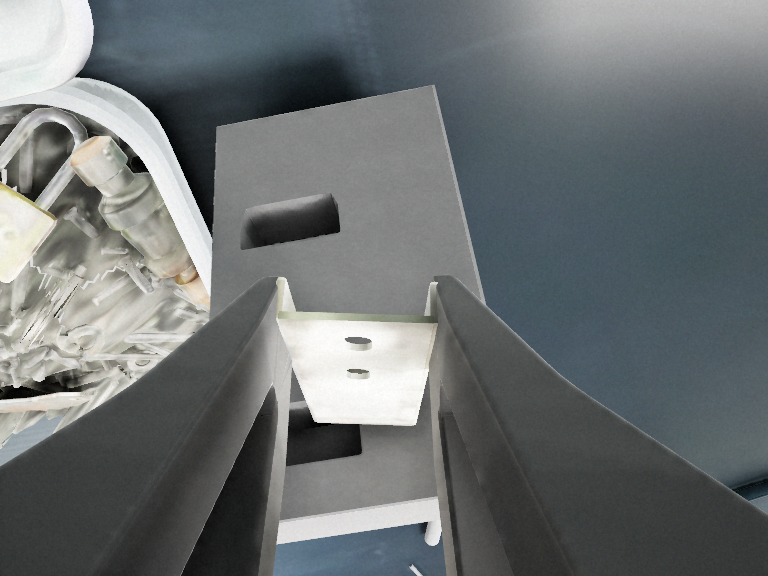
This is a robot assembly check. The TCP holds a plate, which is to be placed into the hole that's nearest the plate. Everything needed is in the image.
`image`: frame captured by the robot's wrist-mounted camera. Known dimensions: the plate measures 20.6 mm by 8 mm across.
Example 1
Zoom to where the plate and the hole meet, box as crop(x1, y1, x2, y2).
crop(100, 150, 510, 560)
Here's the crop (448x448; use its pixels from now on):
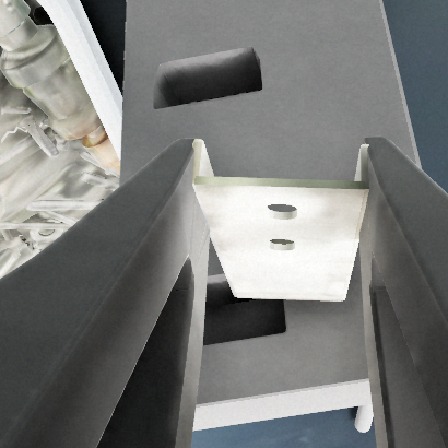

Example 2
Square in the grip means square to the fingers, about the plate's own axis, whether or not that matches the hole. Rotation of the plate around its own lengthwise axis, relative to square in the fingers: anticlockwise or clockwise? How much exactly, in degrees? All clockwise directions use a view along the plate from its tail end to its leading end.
2.7° clockwise

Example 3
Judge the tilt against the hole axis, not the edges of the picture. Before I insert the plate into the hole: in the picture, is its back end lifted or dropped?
Dropped

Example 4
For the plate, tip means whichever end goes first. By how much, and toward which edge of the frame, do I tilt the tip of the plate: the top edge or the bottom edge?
5.7° toward the bottom edge

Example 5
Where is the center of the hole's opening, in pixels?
[217, 308]

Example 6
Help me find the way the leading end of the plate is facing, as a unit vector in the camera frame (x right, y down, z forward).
[-0.01, 0.43, 0.90]

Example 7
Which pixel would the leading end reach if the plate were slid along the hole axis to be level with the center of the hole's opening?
[296, 291]

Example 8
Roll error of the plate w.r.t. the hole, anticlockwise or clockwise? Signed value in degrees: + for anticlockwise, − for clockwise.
-8.8

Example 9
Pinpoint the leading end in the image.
[290, 278]

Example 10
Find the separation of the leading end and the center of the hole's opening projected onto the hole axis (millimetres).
7

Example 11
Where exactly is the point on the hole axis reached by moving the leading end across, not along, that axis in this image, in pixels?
[207, 296]

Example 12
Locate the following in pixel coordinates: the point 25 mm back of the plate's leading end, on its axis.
[287, 237]

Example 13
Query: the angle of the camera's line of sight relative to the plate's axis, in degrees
14.6

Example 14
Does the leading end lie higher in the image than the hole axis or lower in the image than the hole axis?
higher

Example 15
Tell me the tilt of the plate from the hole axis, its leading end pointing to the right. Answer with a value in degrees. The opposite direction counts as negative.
-8.5
